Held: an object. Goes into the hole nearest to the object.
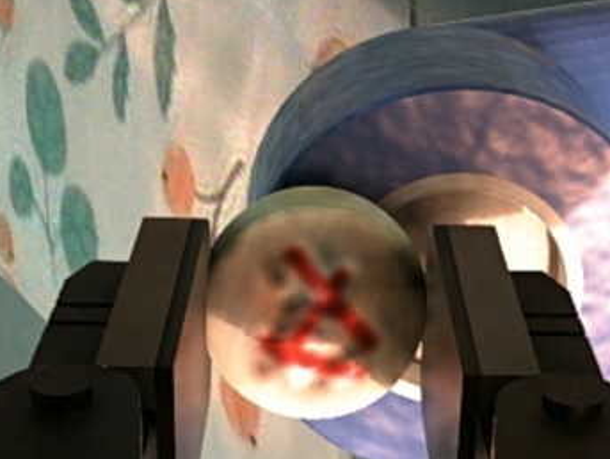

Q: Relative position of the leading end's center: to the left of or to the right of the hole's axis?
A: Left

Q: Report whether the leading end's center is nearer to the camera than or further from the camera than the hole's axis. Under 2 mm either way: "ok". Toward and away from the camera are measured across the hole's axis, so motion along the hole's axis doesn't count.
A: Nearer

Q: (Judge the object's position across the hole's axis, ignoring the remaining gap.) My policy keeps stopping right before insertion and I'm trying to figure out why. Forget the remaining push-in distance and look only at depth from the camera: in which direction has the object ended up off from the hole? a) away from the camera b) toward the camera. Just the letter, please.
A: b

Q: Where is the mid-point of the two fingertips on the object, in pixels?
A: (317, 331)

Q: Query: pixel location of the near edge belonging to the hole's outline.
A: (442, 189)

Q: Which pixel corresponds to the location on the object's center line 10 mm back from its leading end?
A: (313, 317)

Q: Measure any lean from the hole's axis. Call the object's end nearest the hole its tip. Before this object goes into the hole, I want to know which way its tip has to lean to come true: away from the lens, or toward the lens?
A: Toward the lens

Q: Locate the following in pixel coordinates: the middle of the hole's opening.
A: (456, 292)

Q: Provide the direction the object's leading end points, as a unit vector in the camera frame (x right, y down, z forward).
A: [-0.03, -0.31, 0.95]

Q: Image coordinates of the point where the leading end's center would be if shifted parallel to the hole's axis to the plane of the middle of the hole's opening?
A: (311, 262)

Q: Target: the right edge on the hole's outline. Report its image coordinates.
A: (567, 275)

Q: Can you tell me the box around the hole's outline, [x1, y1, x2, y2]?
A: [346, 188, 567, 390]

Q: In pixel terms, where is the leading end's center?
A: (312, 287)

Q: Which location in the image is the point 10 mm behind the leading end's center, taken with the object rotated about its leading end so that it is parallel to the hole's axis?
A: (314, 327)

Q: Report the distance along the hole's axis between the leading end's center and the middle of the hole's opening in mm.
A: 7 mm
